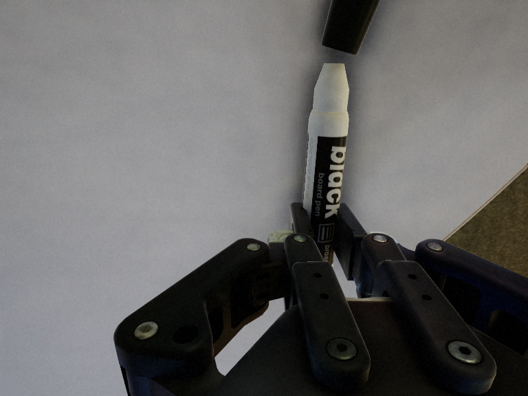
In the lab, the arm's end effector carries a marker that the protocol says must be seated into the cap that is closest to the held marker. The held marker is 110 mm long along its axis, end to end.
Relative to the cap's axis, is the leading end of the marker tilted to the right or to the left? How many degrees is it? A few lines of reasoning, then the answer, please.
Leading end at (334, 63)
50 mm back along its center line: (322, 179)
If it were straight, that would be at (297, 172)
The difference has a component of 26.2 px to the right
At about 2.13 px/mm, that's 26.2 / 2.13 = 12.3 mm
Its back end leans asin(12.3 / 50) = 14° that way, so its leading end points to the left
Final answer: Left, 14°
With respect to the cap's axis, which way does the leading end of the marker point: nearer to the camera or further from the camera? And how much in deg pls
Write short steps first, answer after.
If it were straight, the marker would be seen about 91° from end-on
It's seen about 88° from end-on
Its back end leans 91 - 88 = 3° nearer to the camera, so its leading end points further from the camera
Final answer: Further, 3°
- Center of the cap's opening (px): (338, 49)
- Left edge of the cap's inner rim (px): (321, 44)
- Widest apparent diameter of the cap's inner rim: 36 px
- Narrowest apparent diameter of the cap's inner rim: 1 px
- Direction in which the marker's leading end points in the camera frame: [0.03, -0.93, -0.36]
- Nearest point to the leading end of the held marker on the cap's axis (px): (334, 63)
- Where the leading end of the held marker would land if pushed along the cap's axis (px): (338, 49)
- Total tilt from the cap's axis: 14°
